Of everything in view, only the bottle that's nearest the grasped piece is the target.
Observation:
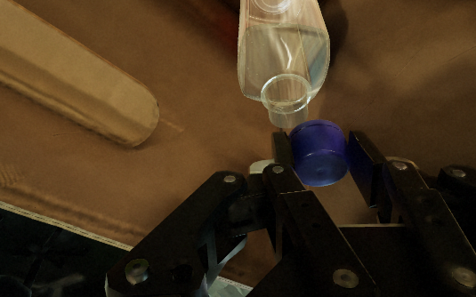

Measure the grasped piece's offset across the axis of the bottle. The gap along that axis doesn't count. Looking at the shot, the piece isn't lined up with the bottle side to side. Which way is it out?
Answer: Right
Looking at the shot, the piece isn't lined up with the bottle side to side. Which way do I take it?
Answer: Left
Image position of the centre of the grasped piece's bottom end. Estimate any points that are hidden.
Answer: (314, 138)
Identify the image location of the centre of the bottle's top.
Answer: (288, 115)
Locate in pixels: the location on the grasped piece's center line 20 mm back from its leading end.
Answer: (320, 168)
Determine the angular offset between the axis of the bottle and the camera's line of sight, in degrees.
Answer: 44°
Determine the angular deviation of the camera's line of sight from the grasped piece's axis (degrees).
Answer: 48°
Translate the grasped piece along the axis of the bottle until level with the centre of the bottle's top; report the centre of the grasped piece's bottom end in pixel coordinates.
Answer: (309, 111)
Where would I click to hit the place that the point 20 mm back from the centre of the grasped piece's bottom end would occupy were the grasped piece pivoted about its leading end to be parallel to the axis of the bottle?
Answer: (320, 168)
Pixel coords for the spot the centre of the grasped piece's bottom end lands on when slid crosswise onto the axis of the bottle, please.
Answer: (291, 142)
